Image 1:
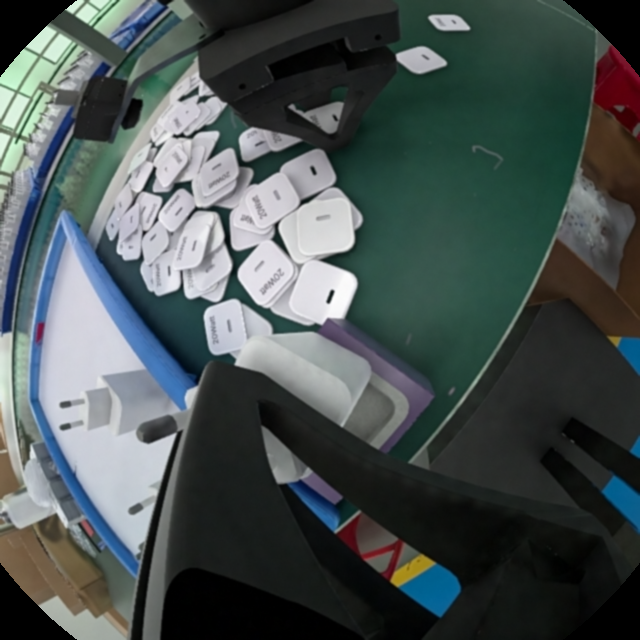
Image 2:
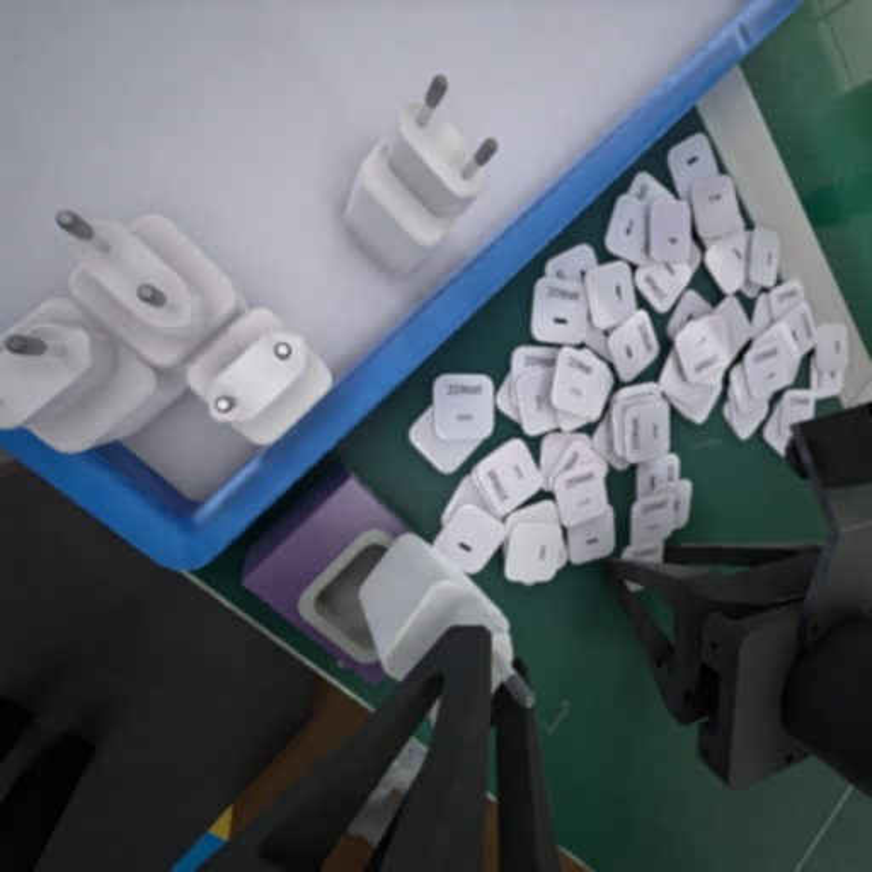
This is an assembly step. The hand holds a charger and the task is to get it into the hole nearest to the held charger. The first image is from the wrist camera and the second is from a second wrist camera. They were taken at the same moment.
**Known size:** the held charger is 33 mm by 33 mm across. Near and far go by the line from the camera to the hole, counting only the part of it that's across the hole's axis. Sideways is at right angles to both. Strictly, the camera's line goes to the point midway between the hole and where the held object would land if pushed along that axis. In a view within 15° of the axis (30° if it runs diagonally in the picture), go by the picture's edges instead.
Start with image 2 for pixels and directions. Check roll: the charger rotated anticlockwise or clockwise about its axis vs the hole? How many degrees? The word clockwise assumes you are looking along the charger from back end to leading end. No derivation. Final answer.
8° anticlockwise
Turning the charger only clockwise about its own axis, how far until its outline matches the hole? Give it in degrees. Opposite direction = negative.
+8
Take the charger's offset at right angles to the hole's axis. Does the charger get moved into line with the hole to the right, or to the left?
left
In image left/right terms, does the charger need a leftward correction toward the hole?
Yes
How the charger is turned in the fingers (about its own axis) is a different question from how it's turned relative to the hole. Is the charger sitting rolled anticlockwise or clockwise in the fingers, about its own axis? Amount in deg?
7° anticlockwise
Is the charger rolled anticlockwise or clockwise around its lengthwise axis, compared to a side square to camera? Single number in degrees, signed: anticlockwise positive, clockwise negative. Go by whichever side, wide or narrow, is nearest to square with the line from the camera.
+22
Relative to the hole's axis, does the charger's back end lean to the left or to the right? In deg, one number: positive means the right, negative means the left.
0
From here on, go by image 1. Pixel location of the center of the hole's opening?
(341, 413)
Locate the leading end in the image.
(322, 381)
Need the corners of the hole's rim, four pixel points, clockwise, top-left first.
(332, 355), (401, 406), (350, 465), (288, 416)
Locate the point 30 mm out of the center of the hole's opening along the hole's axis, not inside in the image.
(320, 441)
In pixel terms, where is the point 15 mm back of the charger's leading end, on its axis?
(310, 389)
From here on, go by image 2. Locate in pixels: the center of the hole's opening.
(371, 597)
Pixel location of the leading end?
(410, 582)
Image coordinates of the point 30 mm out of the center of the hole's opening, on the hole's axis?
(388, 640)
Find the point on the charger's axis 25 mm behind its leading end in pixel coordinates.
(430, 614)
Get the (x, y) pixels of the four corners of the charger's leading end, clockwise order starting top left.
(404, 527), (464, 568), (416, 635), (352, 597)
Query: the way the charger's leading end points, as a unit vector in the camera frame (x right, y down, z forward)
[-0.33, -0.12, 0.94]
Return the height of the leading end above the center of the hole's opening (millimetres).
2
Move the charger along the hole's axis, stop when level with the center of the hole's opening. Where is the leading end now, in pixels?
(409, 580)
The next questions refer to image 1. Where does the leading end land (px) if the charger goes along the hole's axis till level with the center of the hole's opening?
(323, 380)
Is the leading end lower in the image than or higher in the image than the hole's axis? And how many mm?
14 mm higher
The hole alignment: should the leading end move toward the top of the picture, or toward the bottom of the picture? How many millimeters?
14 mm down
